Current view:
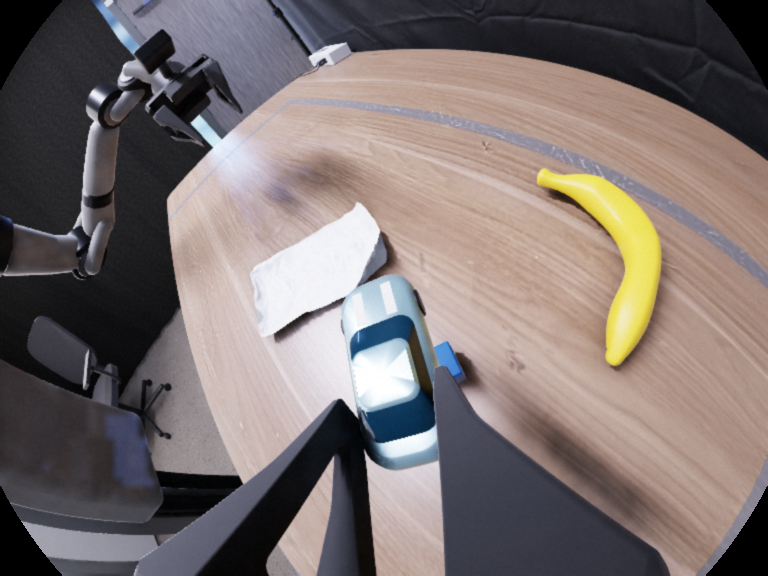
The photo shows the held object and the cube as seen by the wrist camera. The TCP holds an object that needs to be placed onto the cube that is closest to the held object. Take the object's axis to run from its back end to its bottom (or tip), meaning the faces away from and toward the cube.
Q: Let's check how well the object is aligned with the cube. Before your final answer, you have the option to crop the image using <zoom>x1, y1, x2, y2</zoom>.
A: <zoom>260, 210, 540, 490</zoom>
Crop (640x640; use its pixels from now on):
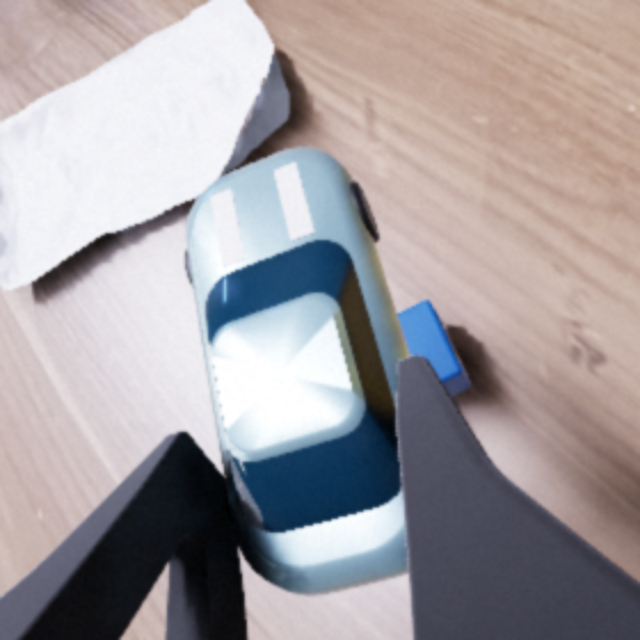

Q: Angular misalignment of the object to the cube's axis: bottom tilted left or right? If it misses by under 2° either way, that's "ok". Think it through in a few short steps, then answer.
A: Bottom at (318, 365)
20 mm back along its center line: (272, 329)
If it were straight, that would be at (272, 335)
The difference has a component of 0.2 px left
At about 6.75 px/mm, that's 0.2 / 6.75 = 0.0 mm
Its back end leans asin(0.0 / 20) = 0° that way
Answer: ok

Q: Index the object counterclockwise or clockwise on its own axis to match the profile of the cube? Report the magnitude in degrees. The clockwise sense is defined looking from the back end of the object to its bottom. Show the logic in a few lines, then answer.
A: Across its bottom, its midline runs from (230, 394) to (412, 332)
Matched to the cube, that would run from (233, 404) to (408, 322)
So it's rolled about 7° clockwise
Answer: 7° counterclockwise

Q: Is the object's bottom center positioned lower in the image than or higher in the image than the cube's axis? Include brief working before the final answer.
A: Bottom at (318, 365), cube at (406, 352)
Gap along the axis ≈ 88.0 mm
Pushed straight on, it lands at (418, 429)
Its miss has a component of 77.8 px down in the image
Scale that way ≈ 3.38 px/mm
Offset = 77.8 / 3.38 = 23.0 mm
Answer: Lower

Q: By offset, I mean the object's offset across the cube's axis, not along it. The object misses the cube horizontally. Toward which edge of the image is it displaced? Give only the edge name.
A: right

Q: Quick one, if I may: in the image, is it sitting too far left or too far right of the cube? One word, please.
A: right
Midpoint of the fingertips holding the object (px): (307, 426)
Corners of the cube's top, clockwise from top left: (351, 334), (428, 296), (464, 371), (383, 411)
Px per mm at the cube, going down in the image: 3.3
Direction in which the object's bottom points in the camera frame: [0.37, 0.49, 0.79]
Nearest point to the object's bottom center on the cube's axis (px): (303, 240)
